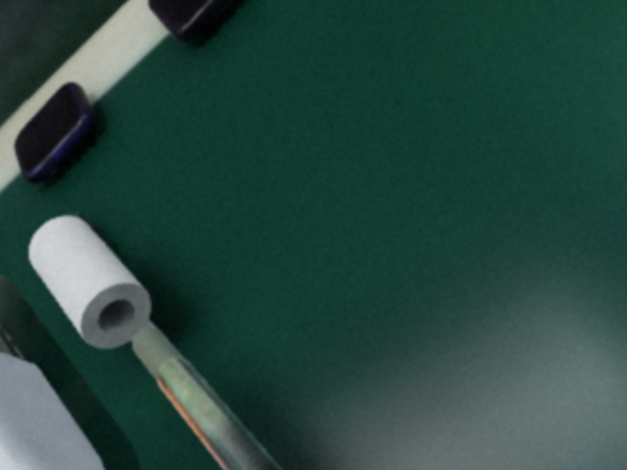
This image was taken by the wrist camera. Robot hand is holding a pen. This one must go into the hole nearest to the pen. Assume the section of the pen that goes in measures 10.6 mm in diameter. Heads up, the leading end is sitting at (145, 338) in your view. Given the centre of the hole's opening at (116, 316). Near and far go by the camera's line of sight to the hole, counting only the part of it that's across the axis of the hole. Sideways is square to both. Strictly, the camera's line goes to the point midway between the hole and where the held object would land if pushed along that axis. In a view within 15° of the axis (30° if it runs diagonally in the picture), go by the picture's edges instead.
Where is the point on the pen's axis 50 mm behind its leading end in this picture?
(236, 451)
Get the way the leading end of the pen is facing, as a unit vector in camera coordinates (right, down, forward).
[-0.47, -0.47, 0.75]
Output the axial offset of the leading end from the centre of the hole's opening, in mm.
20 mm
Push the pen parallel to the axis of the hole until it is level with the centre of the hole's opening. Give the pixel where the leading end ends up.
(117, 304)
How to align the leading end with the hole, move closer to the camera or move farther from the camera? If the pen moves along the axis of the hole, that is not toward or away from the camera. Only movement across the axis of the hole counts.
Farther
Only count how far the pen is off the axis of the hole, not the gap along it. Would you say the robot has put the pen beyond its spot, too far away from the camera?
No
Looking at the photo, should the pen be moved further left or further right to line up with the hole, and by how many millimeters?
Further left, 3 mm
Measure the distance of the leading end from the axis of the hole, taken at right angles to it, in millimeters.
5 mm
